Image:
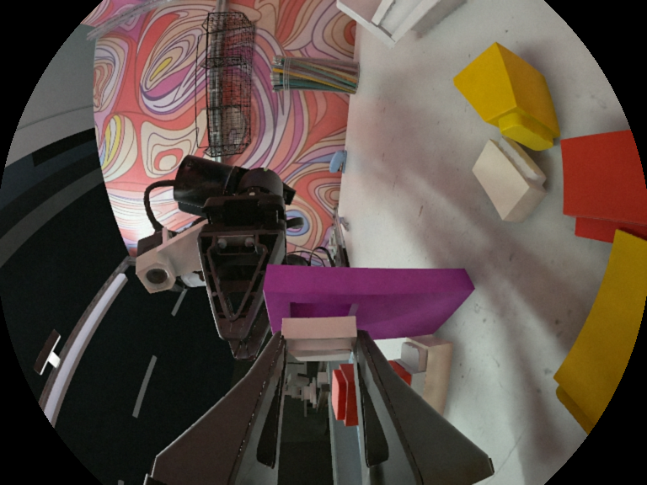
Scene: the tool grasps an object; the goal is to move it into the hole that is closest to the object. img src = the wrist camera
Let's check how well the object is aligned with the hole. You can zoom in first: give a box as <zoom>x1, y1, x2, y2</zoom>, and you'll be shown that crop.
<zoom>270, 260, 400, 390</zoom>
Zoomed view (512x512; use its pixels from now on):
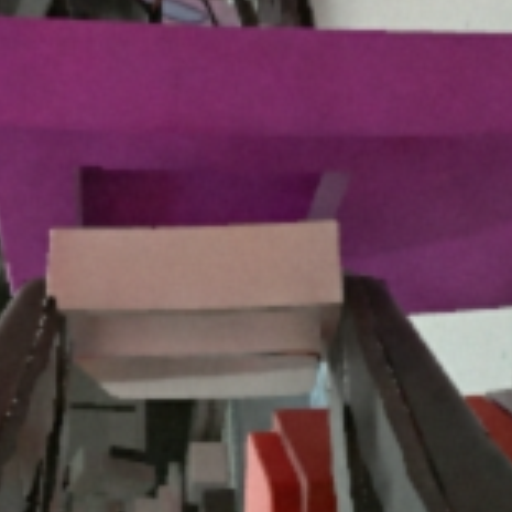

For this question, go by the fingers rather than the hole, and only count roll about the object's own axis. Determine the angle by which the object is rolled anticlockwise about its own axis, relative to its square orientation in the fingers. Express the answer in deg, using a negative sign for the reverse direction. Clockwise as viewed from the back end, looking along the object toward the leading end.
5.5

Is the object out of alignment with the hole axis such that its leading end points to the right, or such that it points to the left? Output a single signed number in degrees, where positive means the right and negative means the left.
1.4

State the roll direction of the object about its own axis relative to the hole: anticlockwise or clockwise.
Anticlockwise

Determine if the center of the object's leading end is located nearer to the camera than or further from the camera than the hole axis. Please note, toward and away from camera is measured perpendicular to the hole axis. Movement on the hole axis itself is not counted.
Nearer

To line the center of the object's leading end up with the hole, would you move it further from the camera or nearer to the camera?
Further

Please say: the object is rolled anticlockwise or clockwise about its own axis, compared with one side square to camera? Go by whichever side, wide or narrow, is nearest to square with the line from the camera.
Anticlockwise

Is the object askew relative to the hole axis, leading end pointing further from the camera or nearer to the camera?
Nearer

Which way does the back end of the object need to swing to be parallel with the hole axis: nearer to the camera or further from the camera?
Nearer
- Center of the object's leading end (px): (203, 269)
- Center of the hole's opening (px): (203, 237)
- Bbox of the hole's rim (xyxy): [72, 166, 353, 288]
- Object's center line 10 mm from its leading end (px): (204, 346)
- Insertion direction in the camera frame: [-0.03, -0.68, 0.74]
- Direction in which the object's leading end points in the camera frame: [-0.01, -0.77, 0.64]
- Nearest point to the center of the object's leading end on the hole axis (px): (204, 279)
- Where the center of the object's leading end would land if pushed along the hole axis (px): (202, 226)
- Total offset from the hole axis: 3 mm
